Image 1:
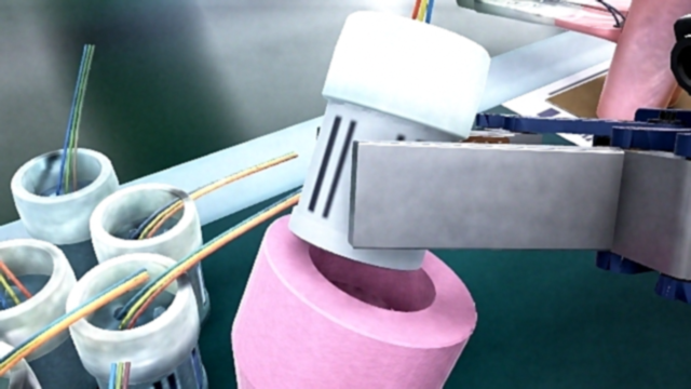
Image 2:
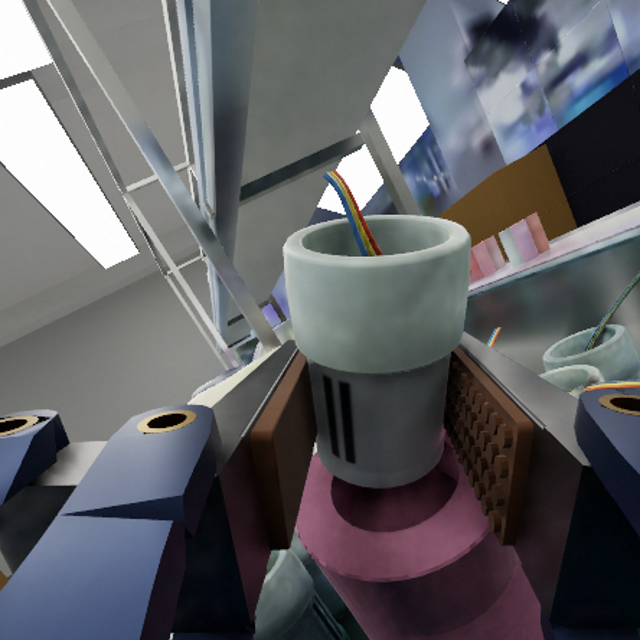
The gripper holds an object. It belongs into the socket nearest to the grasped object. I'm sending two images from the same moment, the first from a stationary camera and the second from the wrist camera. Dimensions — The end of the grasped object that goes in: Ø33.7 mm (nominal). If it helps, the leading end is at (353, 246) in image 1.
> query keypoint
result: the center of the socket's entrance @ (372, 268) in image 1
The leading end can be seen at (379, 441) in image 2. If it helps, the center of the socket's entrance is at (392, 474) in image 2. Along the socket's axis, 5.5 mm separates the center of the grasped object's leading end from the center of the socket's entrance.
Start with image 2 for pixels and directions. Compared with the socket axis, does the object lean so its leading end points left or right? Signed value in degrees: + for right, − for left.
-15.2

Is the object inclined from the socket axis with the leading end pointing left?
Yes

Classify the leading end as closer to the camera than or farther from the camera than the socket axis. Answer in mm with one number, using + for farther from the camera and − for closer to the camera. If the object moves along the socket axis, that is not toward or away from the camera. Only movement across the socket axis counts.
7.8

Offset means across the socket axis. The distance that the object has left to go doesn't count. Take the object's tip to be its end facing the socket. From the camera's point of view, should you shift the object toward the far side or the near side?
The near side
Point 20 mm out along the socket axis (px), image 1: (403, 200)
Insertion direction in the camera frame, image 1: [-0.35, 0.86, 0.36]
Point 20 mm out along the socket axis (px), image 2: (369, 418)
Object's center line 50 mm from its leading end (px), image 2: (375, 247)
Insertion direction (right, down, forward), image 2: [0.32, 0.74, 0.58]
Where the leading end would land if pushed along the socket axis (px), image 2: (384, 455)
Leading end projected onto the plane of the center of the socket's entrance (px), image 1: (346, 264)

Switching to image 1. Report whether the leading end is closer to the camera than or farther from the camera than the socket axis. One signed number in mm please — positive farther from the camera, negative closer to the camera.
-4.2

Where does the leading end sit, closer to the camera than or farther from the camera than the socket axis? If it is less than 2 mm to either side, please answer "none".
Closer
